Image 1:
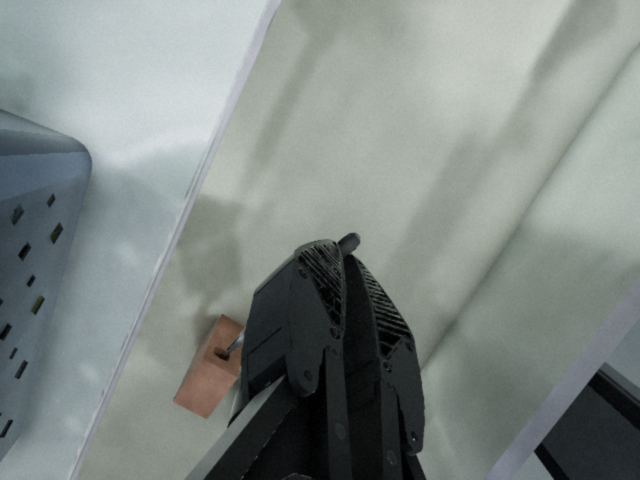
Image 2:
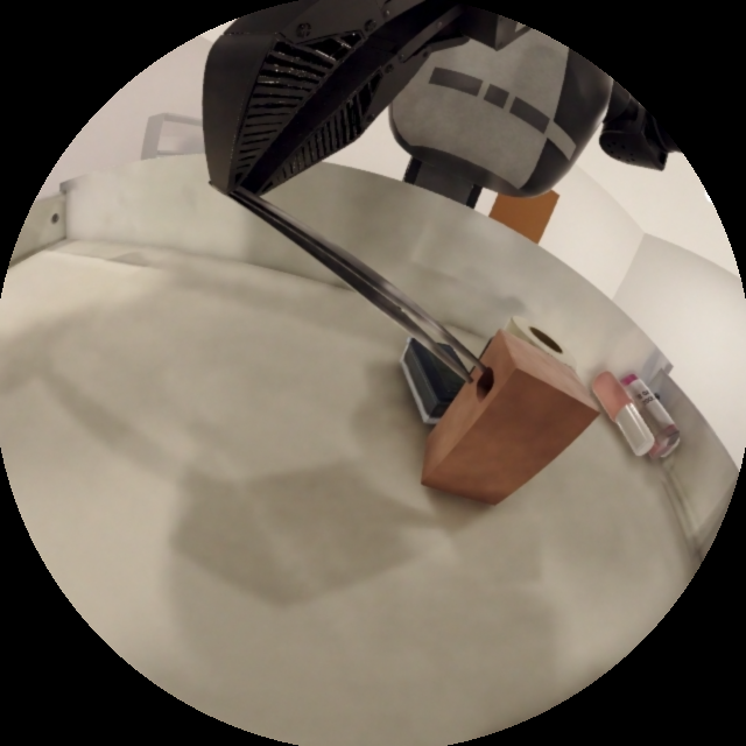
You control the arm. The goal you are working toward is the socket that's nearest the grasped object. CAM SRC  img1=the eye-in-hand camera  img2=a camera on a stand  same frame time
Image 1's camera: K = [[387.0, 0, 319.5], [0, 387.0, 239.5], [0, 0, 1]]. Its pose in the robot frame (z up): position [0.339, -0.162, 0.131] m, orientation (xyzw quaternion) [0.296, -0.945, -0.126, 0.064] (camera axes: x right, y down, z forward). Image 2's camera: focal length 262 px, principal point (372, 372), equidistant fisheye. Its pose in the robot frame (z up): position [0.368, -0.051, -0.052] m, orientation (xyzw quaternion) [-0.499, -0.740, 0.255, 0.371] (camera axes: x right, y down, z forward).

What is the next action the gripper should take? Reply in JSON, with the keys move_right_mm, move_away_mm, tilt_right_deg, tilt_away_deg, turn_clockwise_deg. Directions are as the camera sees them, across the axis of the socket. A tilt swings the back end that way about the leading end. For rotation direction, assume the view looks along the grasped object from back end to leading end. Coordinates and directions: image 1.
{"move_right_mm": -1.6, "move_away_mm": 0.4, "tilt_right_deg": -9, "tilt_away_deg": 15, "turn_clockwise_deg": 0}
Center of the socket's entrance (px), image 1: (221, 353)
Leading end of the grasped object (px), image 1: (225, 352)
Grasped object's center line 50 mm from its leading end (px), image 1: (273, 310)
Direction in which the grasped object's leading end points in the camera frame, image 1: [-0.66, 0.61, 0.44]
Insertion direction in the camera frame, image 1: [-0.58, 0.79, 0.20]
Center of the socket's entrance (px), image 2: (484, 384)
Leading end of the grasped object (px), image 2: (478, 376)
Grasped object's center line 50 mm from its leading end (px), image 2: (349, 268)
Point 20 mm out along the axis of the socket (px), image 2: (425, 358)
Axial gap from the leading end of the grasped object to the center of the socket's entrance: 2.5 mm
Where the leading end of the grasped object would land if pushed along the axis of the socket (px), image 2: (485, 379)
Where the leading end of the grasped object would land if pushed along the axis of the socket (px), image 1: (223, 355)
